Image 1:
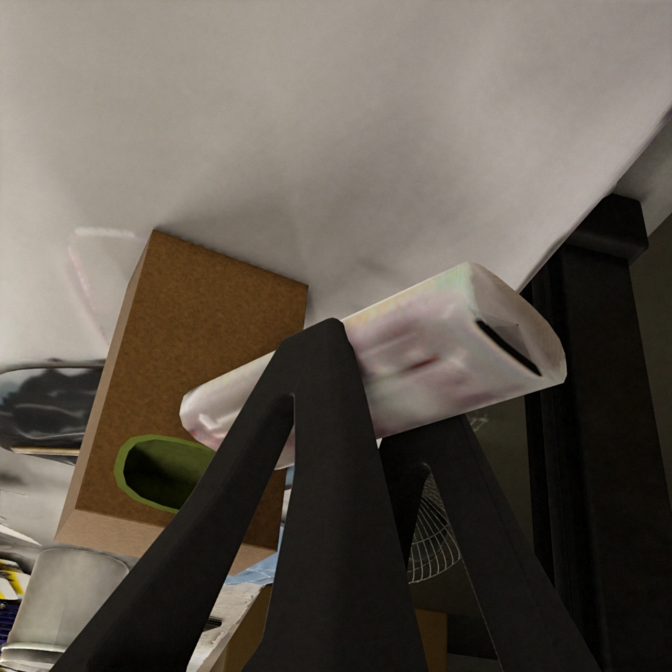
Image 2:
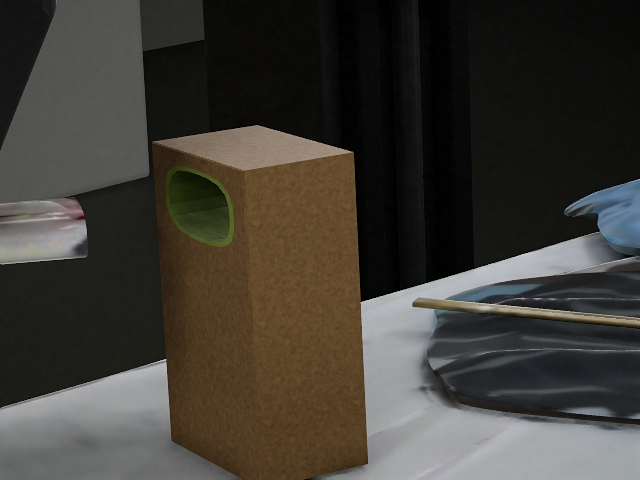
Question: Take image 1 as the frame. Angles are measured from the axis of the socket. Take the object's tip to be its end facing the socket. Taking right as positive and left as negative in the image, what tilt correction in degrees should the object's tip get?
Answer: 18°

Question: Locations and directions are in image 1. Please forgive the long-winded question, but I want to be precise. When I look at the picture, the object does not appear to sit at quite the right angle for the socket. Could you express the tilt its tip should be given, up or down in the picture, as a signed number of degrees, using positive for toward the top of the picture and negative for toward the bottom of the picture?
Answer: -2°
